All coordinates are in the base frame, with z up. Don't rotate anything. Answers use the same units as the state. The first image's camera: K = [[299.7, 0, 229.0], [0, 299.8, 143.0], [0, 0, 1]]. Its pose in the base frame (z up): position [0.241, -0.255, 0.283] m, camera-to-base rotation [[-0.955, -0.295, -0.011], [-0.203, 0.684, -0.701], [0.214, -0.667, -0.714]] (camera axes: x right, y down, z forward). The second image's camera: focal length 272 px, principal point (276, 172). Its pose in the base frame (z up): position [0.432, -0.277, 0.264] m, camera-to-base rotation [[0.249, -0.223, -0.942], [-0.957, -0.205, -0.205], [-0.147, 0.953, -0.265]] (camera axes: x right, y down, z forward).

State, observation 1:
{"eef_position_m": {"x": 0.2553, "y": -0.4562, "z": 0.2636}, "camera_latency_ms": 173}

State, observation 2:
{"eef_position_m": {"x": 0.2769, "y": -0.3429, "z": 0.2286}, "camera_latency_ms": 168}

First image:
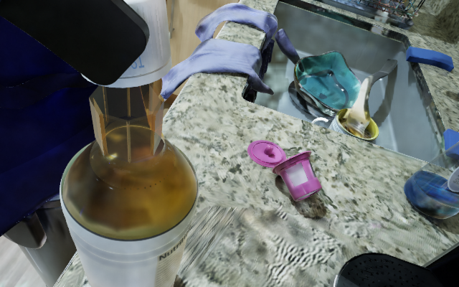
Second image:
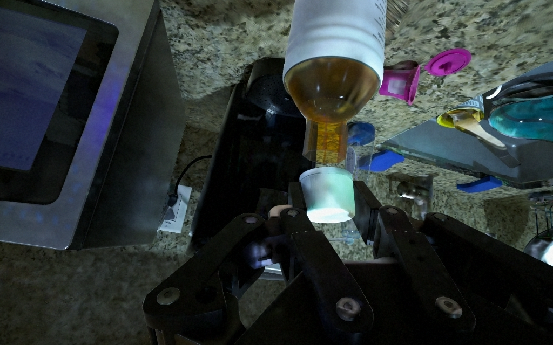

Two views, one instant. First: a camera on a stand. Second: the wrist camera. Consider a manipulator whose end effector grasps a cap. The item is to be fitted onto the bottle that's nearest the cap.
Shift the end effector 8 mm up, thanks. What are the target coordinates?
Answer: {"x": 0.2769, "y": -0.3429, "z": 0.2366}
